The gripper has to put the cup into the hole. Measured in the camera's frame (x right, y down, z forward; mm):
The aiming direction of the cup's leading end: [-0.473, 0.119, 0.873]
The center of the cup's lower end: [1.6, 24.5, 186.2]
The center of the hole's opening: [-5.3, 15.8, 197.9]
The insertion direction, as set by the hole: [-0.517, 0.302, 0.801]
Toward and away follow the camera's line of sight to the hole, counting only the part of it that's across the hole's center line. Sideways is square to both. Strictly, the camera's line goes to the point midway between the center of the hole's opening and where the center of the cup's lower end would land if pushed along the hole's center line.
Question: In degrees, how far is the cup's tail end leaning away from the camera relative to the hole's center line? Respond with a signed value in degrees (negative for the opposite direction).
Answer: -7
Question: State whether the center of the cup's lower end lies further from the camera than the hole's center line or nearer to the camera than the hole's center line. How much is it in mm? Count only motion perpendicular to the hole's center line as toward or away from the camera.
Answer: 4.0 mm nearer
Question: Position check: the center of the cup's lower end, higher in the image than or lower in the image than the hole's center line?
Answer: Lower
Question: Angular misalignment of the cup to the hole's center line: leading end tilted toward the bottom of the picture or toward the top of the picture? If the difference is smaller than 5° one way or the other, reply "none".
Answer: Up
